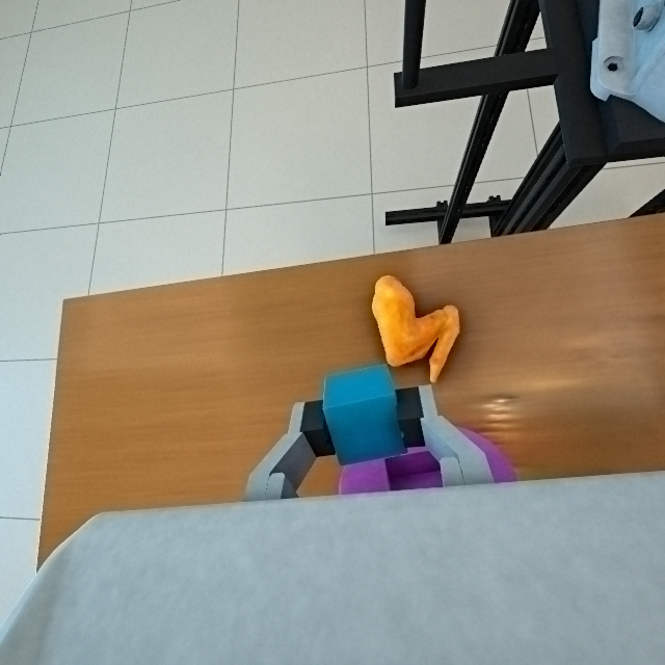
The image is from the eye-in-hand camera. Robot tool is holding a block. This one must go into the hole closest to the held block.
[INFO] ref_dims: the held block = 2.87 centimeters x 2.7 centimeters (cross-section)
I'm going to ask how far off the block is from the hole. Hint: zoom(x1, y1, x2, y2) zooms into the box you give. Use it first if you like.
zoom(210, 290, 510, 590)
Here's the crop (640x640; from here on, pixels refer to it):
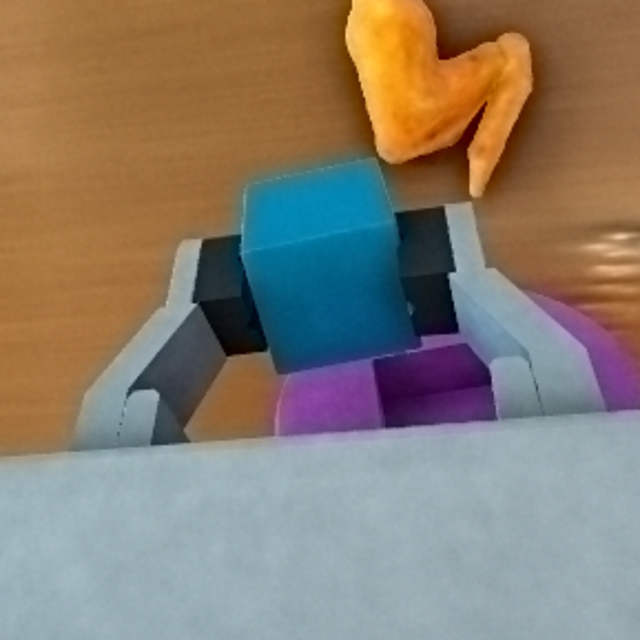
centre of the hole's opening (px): [451, 395]
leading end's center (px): [343, 319]
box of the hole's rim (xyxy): [370, 335, 549, 465]
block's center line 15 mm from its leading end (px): [327, 258]
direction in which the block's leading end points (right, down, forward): [0.24, 0.91, 0.32]
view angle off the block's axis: 52°
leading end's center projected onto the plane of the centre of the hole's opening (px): [368, 416]
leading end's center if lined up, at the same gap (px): [431, 296]
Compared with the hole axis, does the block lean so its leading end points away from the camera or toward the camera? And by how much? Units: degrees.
1° toward
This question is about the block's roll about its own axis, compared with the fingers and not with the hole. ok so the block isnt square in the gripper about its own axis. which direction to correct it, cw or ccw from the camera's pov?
cw
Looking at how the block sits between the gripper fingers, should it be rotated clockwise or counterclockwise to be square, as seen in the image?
Clockwise
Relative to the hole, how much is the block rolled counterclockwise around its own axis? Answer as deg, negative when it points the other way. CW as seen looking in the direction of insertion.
1
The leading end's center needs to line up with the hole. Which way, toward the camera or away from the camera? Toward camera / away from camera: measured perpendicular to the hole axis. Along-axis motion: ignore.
away
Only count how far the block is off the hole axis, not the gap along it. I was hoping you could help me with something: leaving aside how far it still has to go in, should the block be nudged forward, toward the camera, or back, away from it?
back
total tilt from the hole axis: 1°
